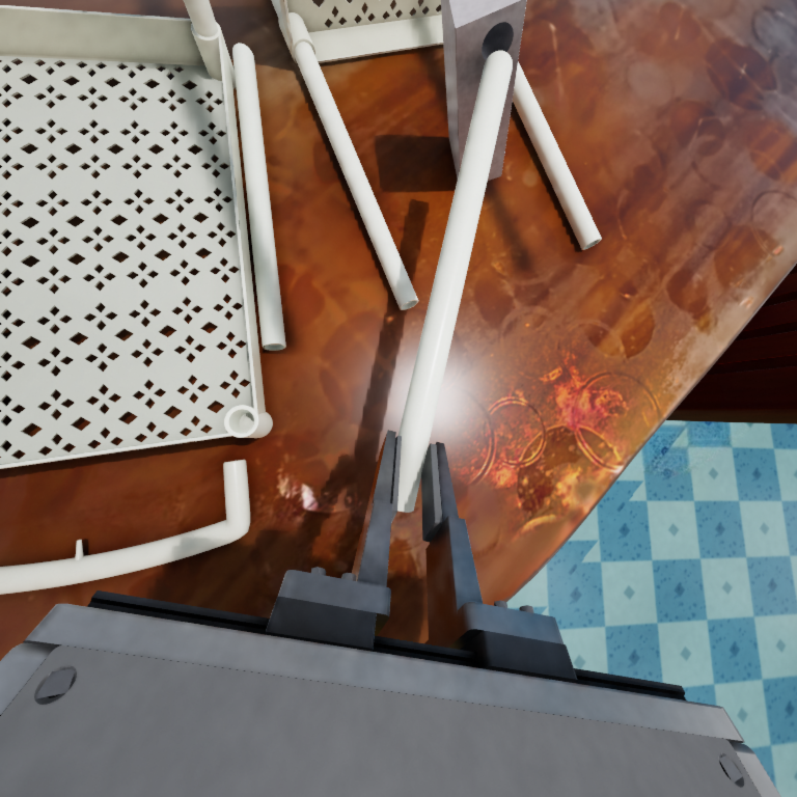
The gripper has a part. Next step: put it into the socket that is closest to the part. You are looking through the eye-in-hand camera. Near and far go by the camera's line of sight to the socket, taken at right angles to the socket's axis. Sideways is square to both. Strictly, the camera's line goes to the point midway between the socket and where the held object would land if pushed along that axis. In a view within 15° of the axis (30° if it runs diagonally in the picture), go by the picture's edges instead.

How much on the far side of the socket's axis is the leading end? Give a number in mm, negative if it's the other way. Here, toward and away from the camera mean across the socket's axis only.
3.9
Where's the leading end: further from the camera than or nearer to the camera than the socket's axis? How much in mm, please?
Further, 3.9 mm
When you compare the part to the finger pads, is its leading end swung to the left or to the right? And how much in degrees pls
Left, 1.0°
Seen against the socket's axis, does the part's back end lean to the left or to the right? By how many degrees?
Left, 19.8°
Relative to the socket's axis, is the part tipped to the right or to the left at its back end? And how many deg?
Left, 19.8°
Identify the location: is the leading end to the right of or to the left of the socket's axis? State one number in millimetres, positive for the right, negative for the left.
-2.4
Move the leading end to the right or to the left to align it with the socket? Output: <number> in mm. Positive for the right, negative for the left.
2.4
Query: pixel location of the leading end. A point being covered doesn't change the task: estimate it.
(498, 67)
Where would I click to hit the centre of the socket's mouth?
(497, 43)
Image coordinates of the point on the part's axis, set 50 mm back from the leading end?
(479, 148)
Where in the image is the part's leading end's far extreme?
(500, 83)
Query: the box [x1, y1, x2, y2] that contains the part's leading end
[483, 50, 512, 83]
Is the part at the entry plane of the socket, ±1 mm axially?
No
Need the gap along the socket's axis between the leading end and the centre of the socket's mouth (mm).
9.3 mm
